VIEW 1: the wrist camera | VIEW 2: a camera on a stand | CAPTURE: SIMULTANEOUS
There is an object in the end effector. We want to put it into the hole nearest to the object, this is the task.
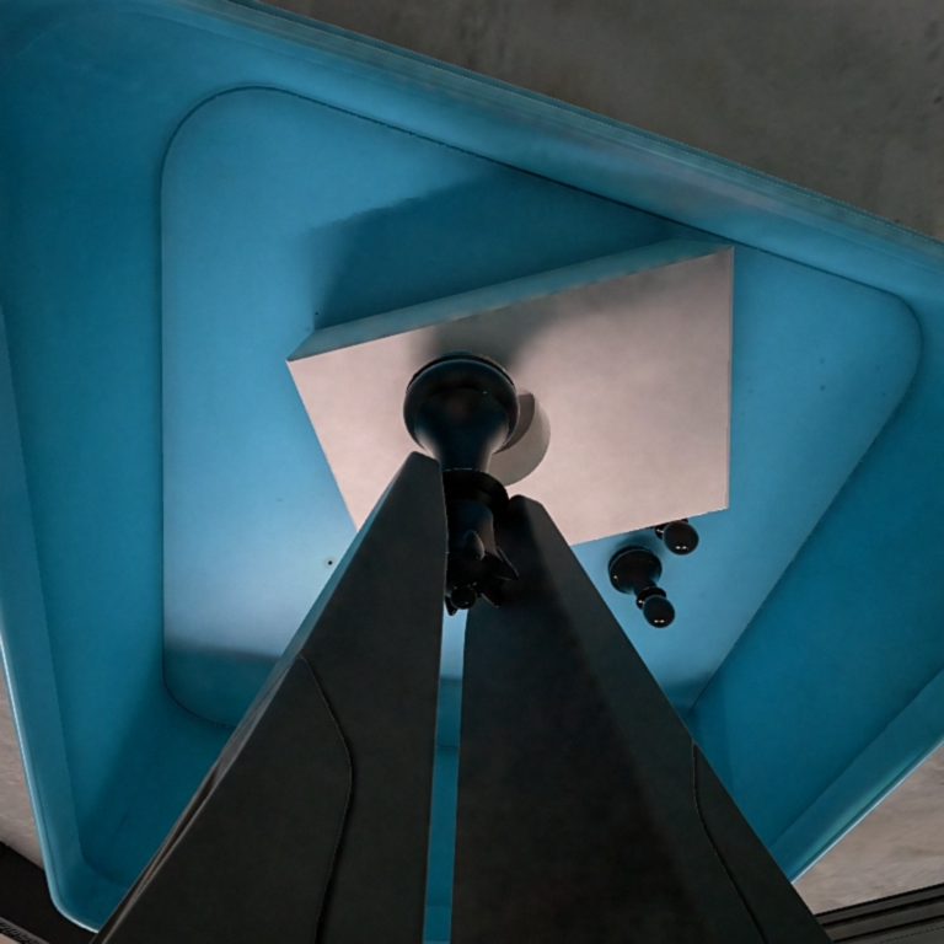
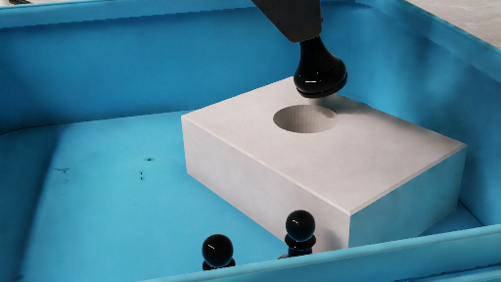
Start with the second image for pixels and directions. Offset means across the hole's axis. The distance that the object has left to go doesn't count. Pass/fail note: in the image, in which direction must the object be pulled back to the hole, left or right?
Left
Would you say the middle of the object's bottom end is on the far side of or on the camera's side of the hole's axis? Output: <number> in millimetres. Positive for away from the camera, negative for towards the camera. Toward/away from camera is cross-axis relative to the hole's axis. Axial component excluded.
12
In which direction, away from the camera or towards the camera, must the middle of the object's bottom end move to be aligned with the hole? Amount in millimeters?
12 mm towards
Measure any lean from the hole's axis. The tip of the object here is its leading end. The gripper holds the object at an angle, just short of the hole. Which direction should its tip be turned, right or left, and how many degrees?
Left, 16 degrees
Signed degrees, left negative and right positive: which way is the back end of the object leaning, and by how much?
-16°
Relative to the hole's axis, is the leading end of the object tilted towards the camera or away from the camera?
away
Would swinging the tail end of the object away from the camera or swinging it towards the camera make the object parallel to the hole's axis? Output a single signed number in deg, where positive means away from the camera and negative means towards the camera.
7
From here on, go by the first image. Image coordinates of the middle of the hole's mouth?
(493, 437)
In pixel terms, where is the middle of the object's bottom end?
(461, 397)
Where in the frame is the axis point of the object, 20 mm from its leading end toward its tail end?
(462, 477)
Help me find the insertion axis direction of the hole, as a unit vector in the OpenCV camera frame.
[-0.08, -0.46, 0.88]
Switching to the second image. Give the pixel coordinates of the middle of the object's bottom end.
(322, 85)
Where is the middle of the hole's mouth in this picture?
(305, 118)
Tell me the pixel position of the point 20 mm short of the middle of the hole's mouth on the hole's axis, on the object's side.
(306, 65)
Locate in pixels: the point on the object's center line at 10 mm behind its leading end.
(316, 61)
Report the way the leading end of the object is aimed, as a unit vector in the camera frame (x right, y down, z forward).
[0.32, 0.79, 0.52]
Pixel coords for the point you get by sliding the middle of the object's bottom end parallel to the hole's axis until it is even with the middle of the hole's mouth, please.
(322, 104)
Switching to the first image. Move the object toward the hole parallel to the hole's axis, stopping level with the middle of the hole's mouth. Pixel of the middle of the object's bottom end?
(458, 383)
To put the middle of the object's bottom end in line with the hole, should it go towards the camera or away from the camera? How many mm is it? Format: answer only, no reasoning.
13 mm away
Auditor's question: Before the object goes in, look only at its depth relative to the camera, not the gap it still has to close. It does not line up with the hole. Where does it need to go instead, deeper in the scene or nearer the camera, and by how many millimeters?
Deeper in the scene, 13 mm
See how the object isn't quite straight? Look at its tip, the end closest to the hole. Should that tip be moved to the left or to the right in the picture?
Left
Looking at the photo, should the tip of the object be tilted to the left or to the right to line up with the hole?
To the left.
